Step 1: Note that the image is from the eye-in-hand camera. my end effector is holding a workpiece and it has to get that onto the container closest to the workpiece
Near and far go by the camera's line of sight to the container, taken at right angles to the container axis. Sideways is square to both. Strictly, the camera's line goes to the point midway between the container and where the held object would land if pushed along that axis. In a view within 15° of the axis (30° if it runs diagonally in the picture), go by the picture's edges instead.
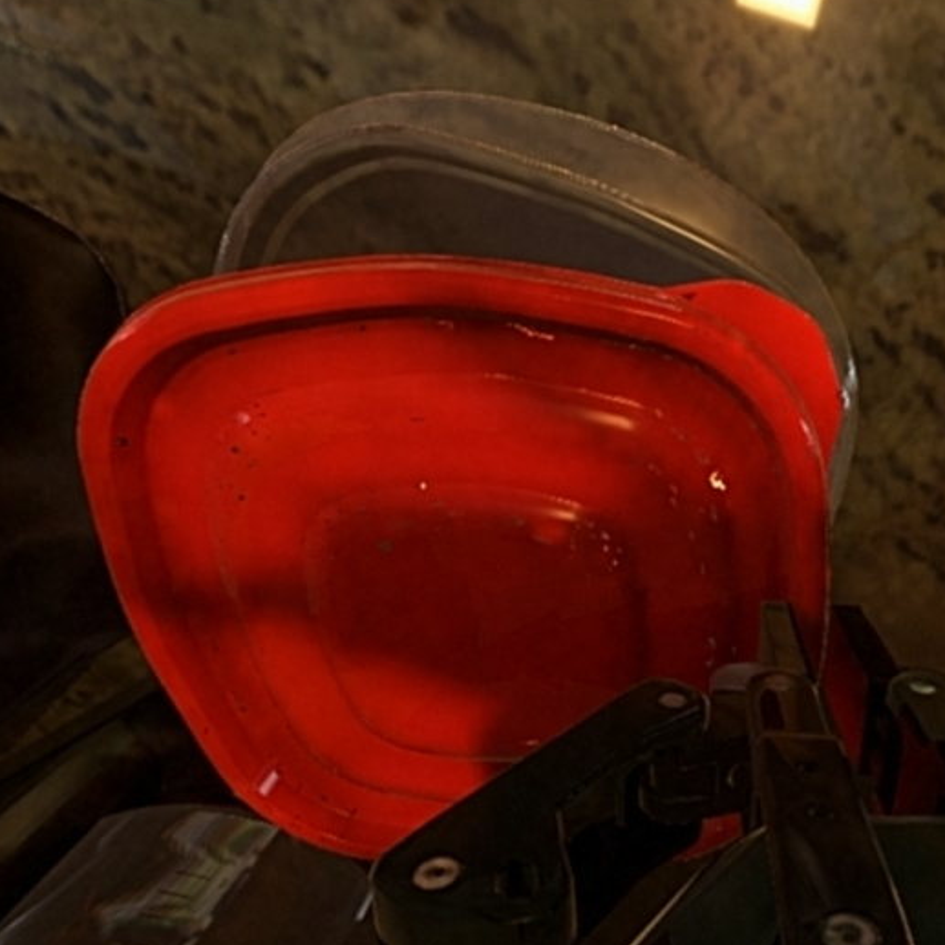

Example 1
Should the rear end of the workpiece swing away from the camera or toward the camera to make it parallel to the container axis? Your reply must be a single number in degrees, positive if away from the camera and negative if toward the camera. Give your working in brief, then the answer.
If it were straight, the workpiece would be seen about 28° from end-on
It's seen about 36° from end-on
Its rear end leans 36 - 28 = 8° away from the camera, so its leading end points toward the camera
So: -8
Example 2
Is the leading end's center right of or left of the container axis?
Right
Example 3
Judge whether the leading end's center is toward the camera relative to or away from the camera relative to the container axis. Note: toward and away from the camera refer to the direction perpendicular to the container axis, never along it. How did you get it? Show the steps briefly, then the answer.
Leading end at [501, 617], container at [511, 515]
Gap along the axis ≈ 18.4 mm
Pushed straight on, it lands at [517, 586]
Its miss has a component of 59.0 px away from the camera
Scale that way ≈ 3.64 px/mm
Offset = 59.0 / 3.64 = 16.2 mm
So: Away
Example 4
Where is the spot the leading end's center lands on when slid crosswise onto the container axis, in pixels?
[494, 539]
